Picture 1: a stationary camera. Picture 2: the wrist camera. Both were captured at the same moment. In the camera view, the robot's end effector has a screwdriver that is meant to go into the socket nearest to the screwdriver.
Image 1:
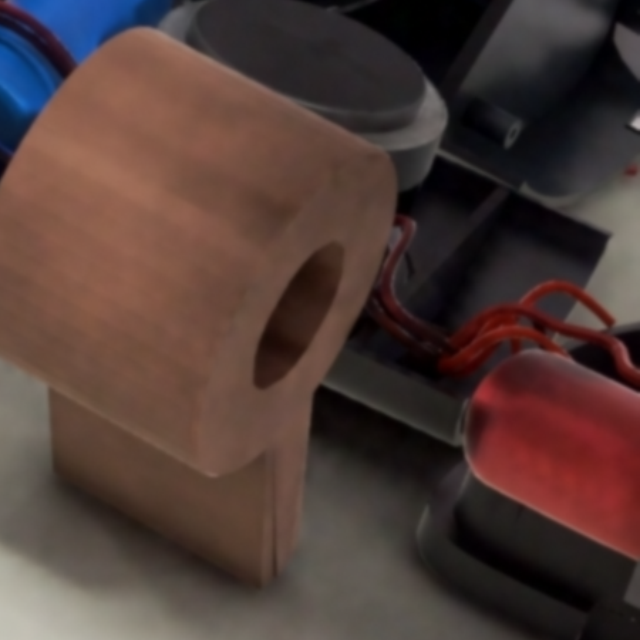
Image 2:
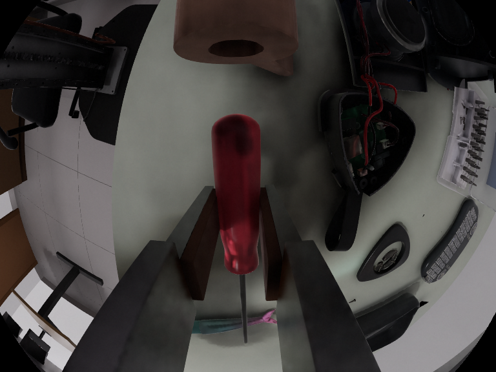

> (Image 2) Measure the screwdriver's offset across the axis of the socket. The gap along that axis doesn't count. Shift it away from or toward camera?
Away
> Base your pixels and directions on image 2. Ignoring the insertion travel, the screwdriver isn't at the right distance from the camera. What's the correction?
Move it farther from the camera.
